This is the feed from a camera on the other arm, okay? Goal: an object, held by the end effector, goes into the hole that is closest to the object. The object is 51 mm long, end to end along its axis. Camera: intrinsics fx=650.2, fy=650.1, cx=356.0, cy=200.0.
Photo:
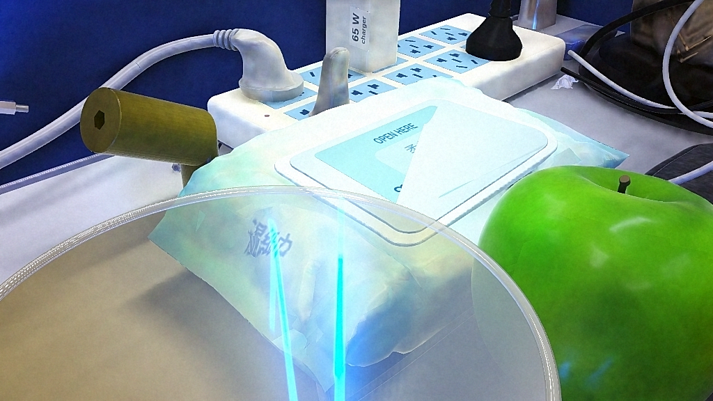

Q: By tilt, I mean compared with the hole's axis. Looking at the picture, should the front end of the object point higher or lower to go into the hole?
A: lower

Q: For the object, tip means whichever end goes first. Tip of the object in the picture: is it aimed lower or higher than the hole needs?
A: higher

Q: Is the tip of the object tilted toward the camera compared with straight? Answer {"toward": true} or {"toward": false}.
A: {"toward": true}

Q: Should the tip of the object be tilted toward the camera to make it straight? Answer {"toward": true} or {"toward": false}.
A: {"toward": false}

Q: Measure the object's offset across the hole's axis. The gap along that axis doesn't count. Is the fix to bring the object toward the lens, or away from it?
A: Away from the lens, 5 mm.

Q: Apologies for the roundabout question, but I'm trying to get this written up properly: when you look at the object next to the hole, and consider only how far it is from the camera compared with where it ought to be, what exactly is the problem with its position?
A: It's too close to the camera

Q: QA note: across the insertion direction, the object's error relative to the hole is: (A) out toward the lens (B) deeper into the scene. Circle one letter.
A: A
